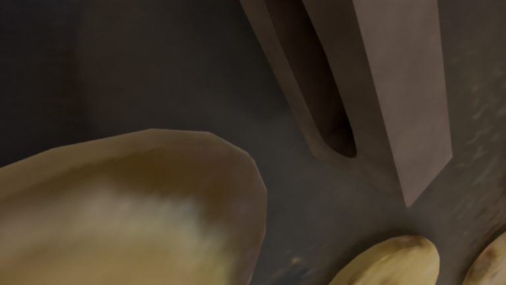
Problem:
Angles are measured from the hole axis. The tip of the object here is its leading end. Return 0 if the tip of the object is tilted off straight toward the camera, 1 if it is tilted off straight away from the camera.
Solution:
1
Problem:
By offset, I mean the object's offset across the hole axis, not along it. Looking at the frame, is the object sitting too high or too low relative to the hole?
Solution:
Too low
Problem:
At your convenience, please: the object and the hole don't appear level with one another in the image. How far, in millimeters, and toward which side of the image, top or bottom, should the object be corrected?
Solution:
Toward the top, 3.3 mm
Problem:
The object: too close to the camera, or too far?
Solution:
Too far
